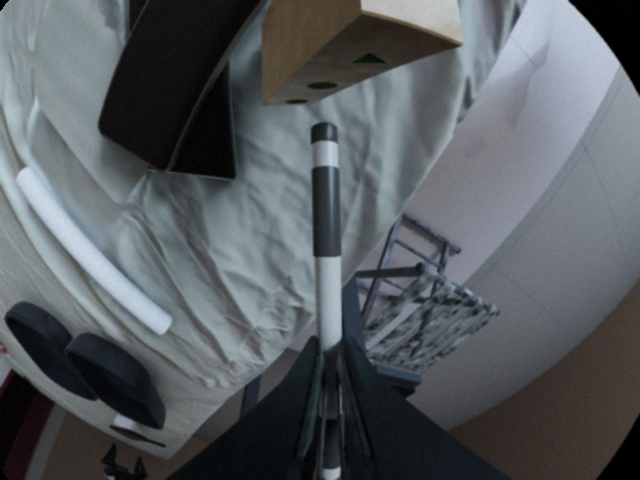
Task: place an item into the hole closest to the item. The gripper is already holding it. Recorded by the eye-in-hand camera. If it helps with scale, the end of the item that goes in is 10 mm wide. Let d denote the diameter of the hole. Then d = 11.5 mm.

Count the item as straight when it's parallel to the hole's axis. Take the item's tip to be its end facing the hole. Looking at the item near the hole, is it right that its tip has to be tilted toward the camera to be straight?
Yes
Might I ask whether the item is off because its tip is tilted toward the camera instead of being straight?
No
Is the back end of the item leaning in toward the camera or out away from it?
toward
